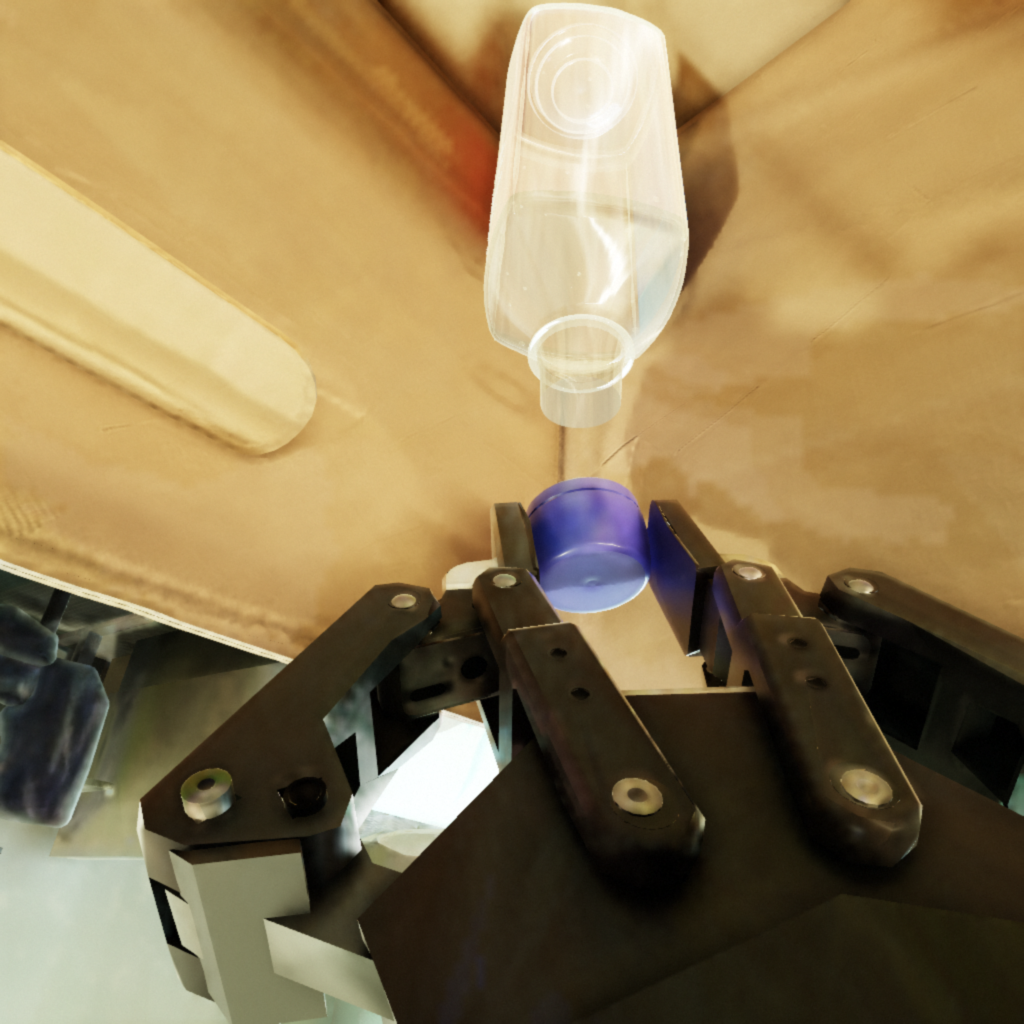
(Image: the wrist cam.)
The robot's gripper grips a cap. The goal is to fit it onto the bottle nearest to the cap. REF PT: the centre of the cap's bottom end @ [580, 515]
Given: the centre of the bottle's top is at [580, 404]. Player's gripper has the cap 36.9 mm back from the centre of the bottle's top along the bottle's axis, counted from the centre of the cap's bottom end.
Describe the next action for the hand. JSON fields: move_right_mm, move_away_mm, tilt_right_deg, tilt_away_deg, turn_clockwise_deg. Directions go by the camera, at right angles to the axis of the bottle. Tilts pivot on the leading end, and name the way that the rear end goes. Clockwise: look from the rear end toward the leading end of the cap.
{"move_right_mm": -0.3, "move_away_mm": -0.7, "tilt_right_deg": -7, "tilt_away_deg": 9, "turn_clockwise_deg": 0}
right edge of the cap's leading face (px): [638, 509]
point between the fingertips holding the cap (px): [585, 533]
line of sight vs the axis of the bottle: 49 degrees
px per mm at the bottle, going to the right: 3.5
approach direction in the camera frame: [0.06, -0.85, 0.52]
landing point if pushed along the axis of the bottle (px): [581, 405]
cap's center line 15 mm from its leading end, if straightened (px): [580, 566]
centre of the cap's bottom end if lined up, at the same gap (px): [579, 513]
